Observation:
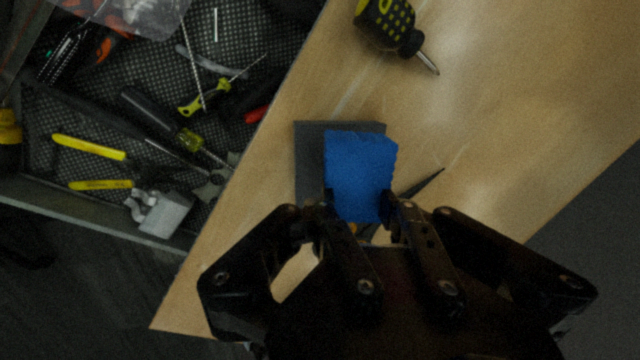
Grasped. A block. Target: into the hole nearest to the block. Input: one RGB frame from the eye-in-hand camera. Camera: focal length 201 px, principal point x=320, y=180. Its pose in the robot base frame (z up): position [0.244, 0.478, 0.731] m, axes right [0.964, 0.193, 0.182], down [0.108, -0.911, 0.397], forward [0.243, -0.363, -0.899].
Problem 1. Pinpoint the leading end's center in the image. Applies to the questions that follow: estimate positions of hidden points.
x=351, y=169
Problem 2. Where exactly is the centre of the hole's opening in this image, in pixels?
x=346, y=172
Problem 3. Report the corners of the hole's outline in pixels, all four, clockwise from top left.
x=322, y=138, x=375, y=138, x=367, y=200, x=320, y=204
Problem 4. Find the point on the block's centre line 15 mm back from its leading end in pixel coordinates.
x=354, y=176
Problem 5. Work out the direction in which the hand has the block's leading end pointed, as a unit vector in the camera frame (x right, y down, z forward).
[-0.01, -0.41, 0.91]
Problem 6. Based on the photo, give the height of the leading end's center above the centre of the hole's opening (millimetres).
29.3
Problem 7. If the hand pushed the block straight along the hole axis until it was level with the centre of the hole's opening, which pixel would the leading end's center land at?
x=341, y=158
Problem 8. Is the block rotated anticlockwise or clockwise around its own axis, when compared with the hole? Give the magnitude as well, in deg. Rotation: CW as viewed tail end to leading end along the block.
0.1° clockwise
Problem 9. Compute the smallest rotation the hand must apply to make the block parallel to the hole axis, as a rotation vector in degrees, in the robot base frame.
[-2, 10, 0]
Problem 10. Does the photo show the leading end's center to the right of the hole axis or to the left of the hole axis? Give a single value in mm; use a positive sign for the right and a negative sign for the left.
-6.5
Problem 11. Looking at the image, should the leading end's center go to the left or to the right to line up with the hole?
right
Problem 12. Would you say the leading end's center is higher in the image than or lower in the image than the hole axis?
higher
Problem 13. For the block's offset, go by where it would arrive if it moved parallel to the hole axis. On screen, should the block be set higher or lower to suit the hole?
lower
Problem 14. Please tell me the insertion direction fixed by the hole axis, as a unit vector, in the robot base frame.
[0.00, 0.00, -1.00]
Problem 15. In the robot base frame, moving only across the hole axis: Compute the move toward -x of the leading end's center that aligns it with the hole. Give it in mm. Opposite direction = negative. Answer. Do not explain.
-9.2
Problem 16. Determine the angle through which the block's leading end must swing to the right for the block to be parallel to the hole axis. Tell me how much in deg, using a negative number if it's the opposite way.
-10.1
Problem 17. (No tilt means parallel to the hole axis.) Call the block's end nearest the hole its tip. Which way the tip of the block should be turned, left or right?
It should be turned to the left.
